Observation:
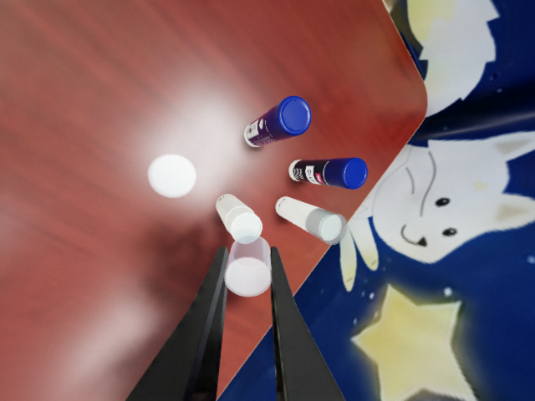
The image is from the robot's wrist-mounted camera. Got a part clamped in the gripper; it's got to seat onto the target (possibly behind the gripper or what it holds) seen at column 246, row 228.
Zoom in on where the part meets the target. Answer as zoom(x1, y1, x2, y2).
zoom(190, 200, 300, 310)
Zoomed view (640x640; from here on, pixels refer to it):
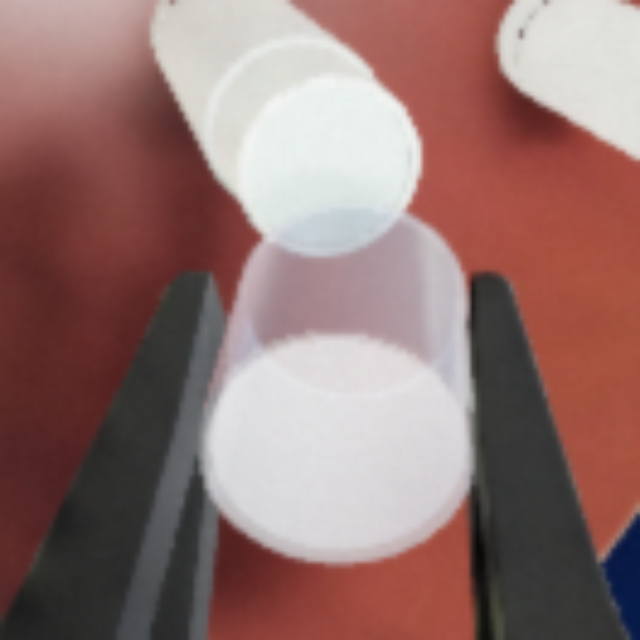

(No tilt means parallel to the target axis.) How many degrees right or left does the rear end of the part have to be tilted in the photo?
18° right.

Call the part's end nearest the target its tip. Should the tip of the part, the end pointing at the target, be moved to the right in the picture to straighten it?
No

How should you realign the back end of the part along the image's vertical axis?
Tilt it up

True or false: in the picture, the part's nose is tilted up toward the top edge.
True

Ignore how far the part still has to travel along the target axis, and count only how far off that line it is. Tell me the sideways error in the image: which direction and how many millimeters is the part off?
Left, 1.2 mm

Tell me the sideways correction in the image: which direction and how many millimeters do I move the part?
Right, 1.2 mm

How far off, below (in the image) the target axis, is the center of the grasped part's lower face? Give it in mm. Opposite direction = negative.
+11.1

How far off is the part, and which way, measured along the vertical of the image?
11.1 mm toward the bottom
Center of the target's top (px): [331, 168]
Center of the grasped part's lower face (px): [353, 303]
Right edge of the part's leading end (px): [468, 306]
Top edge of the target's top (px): [330, 75]
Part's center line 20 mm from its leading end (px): [341, 421]
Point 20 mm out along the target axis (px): [379, 225]
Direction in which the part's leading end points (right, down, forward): [-0.02, -0.30, 0.95]
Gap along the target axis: 13.8 mm
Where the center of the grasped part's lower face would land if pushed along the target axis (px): [323, 257]
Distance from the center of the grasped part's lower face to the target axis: 11.1 mm
